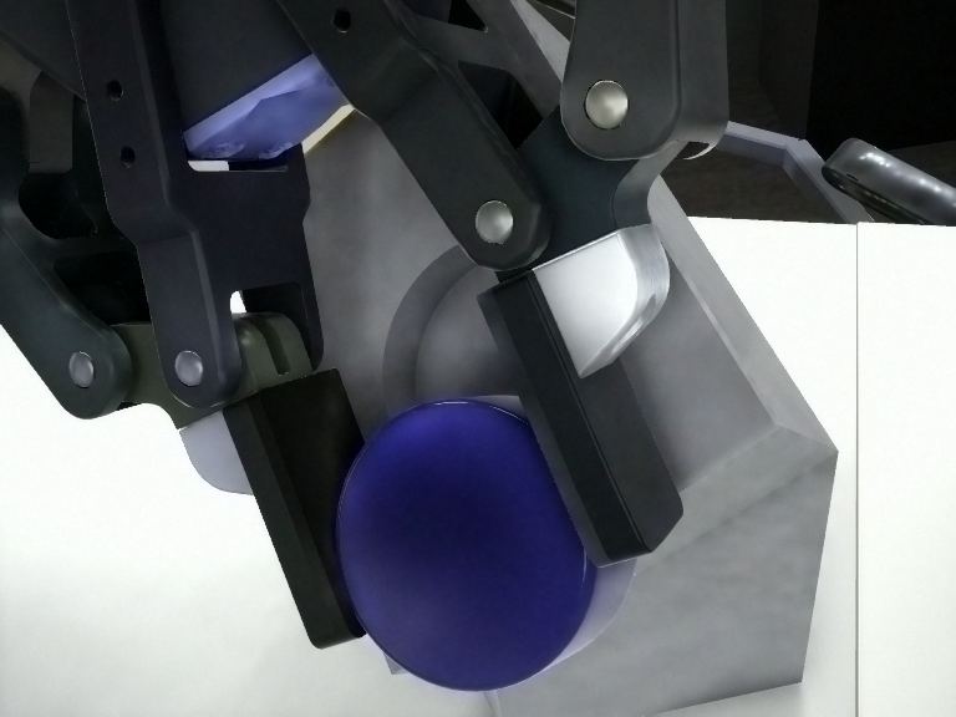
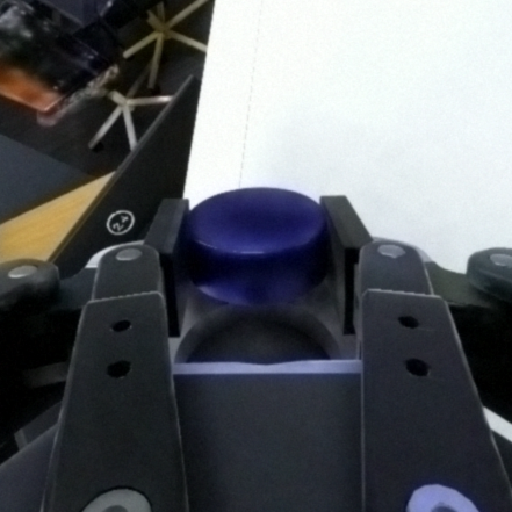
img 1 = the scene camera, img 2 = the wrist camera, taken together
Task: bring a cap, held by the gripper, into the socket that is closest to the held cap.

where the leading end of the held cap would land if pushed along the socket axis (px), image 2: [257, 276]
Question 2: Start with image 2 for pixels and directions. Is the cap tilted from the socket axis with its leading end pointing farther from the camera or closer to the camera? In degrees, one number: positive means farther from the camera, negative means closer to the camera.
-12
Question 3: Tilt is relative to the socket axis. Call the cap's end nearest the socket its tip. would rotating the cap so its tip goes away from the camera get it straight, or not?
yes
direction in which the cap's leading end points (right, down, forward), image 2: [0.04, 0.92, 0.40]
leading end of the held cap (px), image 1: [507, 530]
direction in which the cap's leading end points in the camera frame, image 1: [0.46, -0.02, 0.89]
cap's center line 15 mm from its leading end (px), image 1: [458, 548]
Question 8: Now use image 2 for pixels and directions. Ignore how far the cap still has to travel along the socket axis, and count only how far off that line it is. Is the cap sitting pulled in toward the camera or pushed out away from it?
Pushed out away from the camera, 28.8 mm.
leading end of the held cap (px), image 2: [256, 262]
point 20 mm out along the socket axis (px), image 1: [420, 332]
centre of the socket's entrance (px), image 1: [490, 357]
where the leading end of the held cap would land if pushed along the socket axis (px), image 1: [527, 532]
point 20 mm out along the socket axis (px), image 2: [256, 314]
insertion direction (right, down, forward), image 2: [0.04, 0.81, 0.58]
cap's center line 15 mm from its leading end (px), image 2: [255, 217]
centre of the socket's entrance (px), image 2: [258, 364]
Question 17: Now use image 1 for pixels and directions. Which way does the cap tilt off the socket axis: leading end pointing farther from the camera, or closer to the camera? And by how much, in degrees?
farther, 6°
